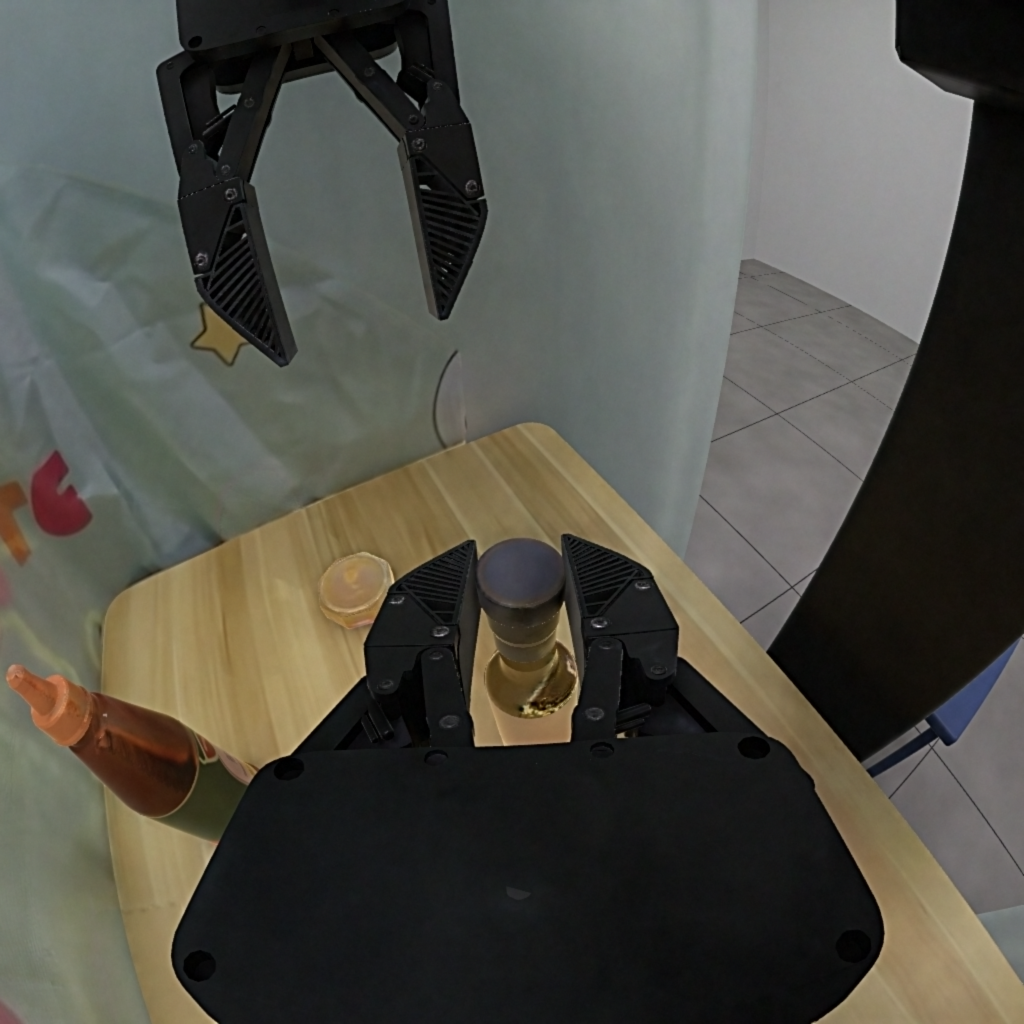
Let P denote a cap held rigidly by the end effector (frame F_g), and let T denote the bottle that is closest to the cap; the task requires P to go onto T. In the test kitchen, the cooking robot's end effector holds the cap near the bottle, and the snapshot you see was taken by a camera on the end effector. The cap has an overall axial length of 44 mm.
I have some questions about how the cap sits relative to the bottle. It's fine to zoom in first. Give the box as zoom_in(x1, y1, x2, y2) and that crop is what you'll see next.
zoom_in(450, 520, 630, 700)
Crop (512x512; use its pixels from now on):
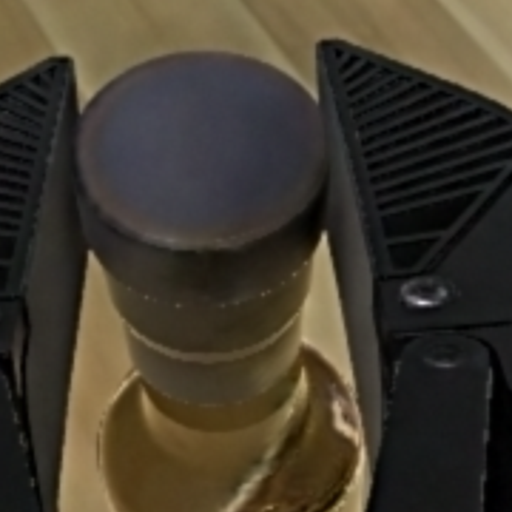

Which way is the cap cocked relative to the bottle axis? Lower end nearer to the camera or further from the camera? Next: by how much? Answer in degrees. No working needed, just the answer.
Nearer, 2°

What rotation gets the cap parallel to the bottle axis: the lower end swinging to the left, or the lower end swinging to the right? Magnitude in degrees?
Right, 1°

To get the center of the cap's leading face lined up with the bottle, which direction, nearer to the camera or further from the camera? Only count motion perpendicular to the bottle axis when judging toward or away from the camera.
Nearer
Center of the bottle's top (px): (220, 358)
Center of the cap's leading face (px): (213, 330)
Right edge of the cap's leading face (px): (302, 319)
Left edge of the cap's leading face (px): (124, 339)
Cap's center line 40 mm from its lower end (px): (198, 166)
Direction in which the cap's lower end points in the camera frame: [0.07, 0.71, 0.70]
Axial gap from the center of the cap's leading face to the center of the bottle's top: 0.36 cm
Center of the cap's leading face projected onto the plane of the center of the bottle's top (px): (214, 342)
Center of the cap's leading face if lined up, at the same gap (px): (219, 346)
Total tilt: 2°
